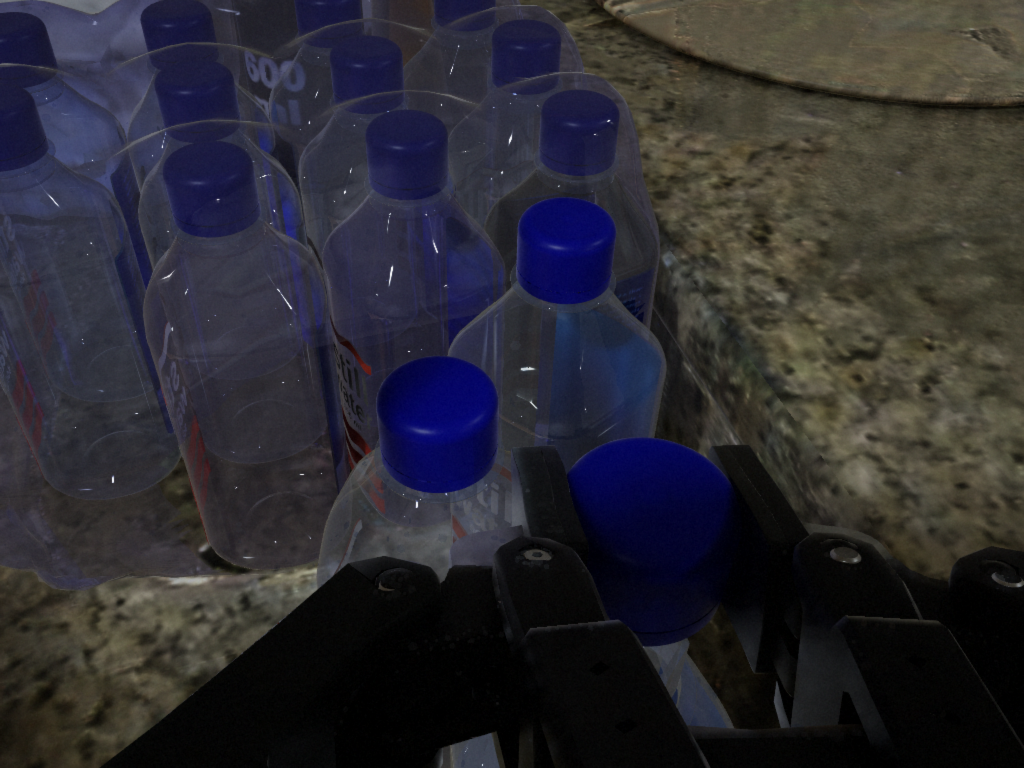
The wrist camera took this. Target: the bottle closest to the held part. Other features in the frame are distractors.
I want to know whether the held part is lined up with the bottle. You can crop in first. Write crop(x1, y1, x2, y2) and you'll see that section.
crop(430, 378, 820, 768)
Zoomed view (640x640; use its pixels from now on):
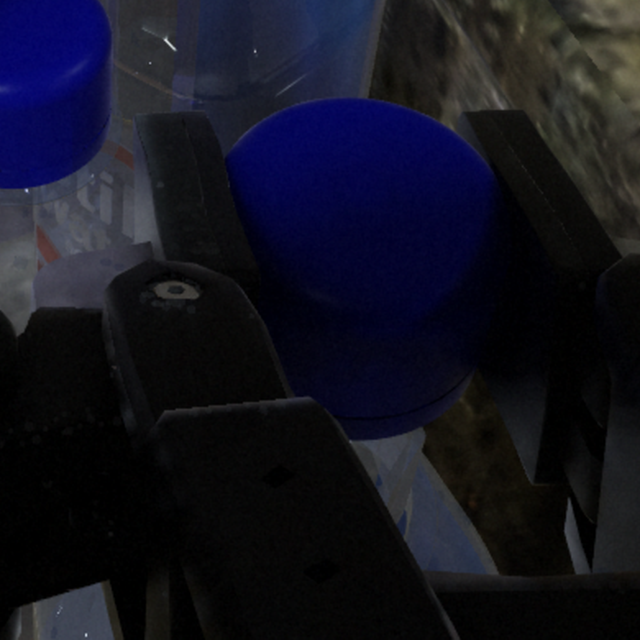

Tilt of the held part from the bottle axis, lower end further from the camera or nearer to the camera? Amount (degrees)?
0.1° further

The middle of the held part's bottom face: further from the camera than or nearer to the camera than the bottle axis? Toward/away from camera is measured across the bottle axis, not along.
nearer

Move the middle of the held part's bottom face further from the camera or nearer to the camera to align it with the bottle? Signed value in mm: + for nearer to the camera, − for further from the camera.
-3.3

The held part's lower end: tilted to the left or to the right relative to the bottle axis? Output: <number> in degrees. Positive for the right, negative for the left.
-0.3

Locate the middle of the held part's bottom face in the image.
(339, 319)

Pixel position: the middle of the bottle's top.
(321, 416)

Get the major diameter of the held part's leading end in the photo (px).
284

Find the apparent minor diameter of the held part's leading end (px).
226

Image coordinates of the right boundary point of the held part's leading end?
(480, 350)

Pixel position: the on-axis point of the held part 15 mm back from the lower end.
(358, 227)

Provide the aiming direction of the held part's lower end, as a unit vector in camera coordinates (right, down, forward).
[-0.03, 0.73, 0.68]

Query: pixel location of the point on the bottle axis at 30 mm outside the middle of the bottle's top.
(352, 254)

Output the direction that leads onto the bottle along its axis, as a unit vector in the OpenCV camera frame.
[-0.03, 0.73, 0.68]

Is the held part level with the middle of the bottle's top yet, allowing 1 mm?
no

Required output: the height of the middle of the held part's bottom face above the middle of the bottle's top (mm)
23.2

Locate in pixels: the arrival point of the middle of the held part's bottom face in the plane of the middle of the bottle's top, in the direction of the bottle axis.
(316, 440)

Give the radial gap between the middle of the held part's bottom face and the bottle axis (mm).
3.3
